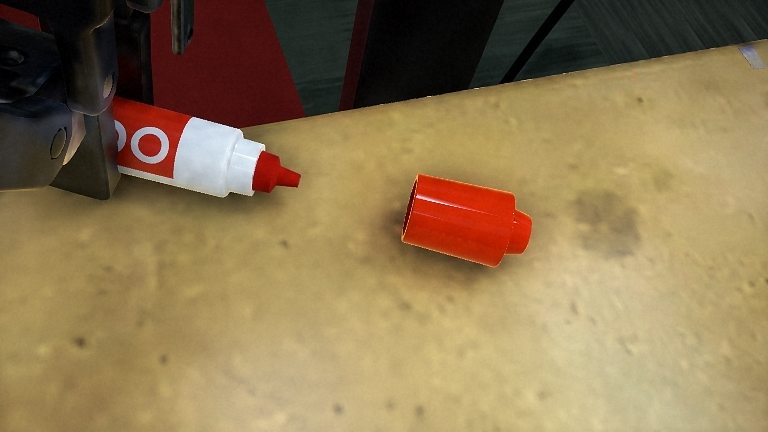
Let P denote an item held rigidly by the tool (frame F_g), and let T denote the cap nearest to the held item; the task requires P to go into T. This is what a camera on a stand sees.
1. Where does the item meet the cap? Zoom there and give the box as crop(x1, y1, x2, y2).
crop(140, 30, 540, 430)
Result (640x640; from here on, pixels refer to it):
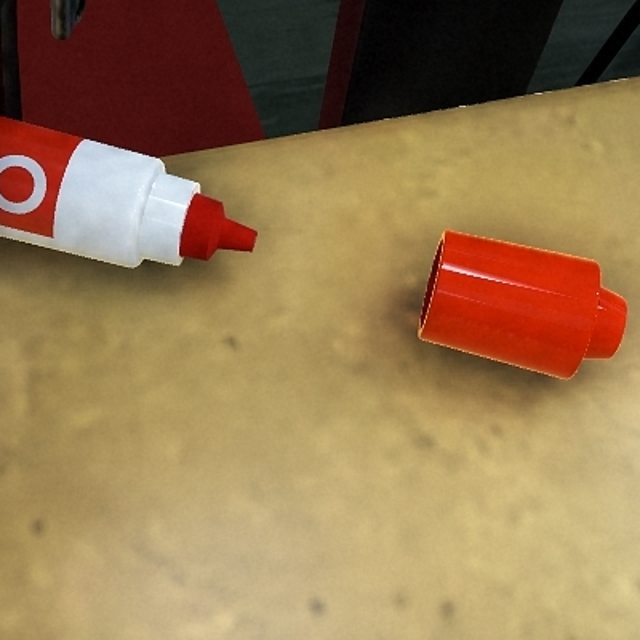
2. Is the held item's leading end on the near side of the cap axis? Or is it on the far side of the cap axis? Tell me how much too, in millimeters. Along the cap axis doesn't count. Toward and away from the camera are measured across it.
Can't tell exactly from this view: somewhere between 8 mm to the near side and 6 mm to the far side. I'd look again from closer, or from another side.
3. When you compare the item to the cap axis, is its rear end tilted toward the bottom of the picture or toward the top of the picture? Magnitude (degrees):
up, 0.8°
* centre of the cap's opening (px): (431,284)
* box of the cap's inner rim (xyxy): [420, 238, 442, 328]
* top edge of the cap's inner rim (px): (442,238)
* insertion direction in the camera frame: [0.97, 0.23, 0.04]
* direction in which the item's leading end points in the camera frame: [0.97, 0.25, 0.04]
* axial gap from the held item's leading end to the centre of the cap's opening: 27 mm
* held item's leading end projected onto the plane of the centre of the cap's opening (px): (430,284)
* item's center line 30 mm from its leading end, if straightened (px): (54,193)
